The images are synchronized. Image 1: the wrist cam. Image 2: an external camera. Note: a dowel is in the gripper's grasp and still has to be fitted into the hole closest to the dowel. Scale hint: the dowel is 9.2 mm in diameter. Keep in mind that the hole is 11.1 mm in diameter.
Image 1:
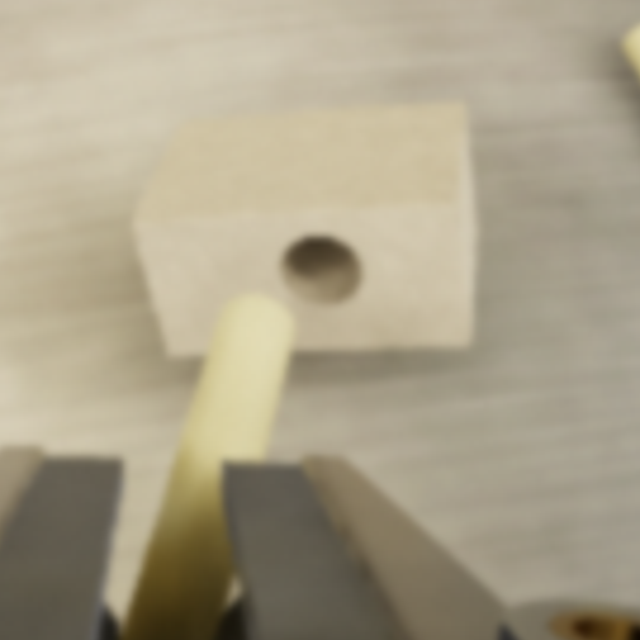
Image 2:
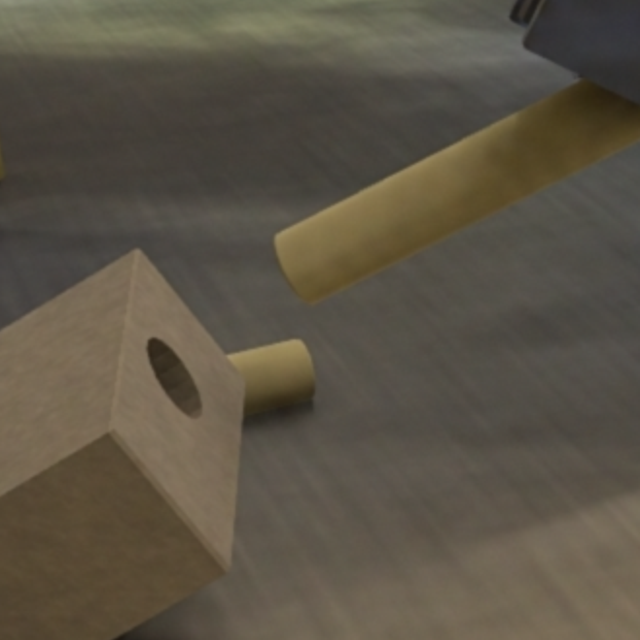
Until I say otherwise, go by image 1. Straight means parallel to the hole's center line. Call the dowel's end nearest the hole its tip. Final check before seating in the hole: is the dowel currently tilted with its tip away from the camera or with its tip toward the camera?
It is tilted with its tip 4° toward the camera.
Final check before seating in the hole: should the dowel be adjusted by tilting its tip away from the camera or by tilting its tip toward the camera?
It should be adjusted by tilting its tip 4° away from the camera.
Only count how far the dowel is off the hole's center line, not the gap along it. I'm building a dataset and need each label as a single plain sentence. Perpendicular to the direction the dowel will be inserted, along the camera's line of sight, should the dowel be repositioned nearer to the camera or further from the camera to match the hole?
It should be repositioned further from the camera.
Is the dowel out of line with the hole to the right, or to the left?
left
